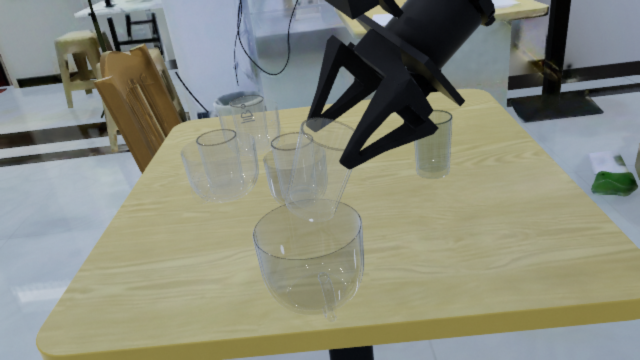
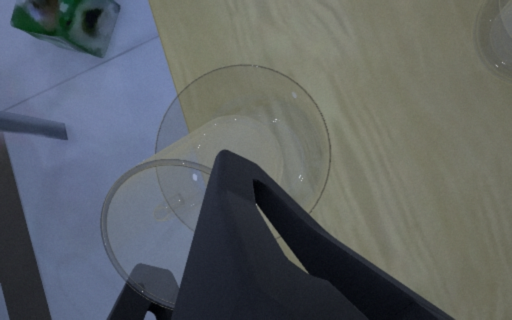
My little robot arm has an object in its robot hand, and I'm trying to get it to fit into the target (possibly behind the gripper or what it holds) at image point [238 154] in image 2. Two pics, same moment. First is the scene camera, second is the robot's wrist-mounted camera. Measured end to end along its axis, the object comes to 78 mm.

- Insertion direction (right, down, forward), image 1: [0.11, 0.88, 0.46]
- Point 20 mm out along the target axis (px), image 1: (304, 208)
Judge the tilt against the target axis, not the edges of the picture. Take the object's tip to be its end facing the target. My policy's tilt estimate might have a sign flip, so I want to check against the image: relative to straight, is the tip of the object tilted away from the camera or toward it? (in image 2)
The tip is tilted away from the camera.
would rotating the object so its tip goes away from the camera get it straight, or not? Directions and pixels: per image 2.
no
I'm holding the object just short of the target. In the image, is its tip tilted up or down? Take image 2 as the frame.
Up
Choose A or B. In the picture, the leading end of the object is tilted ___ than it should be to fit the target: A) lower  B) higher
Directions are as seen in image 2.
B
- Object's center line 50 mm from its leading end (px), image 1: (323, 160)
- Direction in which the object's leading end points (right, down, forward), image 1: [-0.25, 0.82, 0.52]
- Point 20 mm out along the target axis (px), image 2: (227, 152)
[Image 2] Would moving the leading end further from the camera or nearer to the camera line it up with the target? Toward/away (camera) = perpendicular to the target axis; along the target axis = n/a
Further
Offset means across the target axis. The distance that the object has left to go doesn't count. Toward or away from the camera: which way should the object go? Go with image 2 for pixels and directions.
Away from the camera
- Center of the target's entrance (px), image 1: (307, 226)
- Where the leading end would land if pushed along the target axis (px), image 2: (246, 161)
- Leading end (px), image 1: (310, 206)
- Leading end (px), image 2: (236, 160)
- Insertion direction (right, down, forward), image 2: [0.23, 0.04, 0.97]
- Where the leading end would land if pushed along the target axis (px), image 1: (312, 224)
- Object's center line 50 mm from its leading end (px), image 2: (206, 203)
